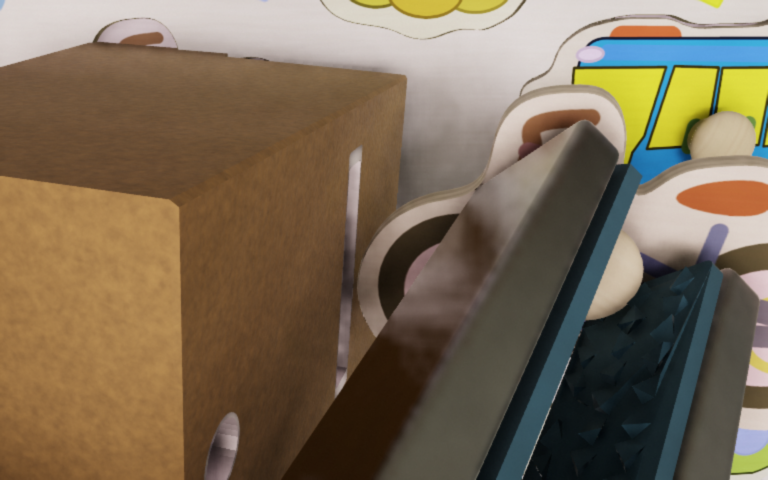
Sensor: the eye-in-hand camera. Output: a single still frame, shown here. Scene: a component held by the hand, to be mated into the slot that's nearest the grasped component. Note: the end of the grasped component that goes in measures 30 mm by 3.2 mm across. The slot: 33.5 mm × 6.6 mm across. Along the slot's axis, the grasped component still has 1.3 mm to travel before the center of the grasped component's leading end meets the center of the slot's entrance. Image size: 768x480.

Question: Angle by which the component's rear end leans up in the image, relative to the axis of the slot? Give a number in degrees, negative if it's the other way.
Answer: -0.9

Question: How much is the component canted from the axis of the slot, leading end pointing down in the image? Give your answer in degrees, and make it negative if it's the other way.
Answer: -0.9

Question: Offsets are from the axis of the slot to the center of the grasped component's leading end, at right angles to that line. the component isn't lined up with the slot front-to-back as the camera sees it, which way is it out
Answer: back, away from the camera

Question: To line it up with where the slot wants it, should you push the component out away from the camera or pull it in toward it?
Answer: Pull in

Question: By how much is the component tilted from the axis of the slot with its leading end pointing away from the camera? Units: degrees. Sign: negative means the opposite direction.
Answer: -0.8

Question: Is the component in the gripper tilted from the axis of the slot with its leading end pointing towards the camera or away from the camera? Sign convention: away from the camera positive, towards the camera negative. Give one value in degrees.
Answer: -0.8

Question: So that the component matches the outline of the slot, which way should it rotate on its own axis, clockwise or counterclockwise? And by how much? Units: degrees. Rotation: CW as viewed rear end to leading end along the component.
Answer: clockwise, 9.4°
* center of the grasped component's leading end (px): [359, 276]
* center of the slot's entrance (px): [348, 277]
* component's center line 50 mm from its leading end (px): [718, 337]
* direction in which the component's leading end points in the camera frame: [-0.98, -0.16, 0.16]
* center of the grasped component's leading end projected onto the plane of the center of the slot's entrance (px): [351, 275]
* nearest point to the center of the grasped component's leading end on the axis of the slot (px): [356, 278]
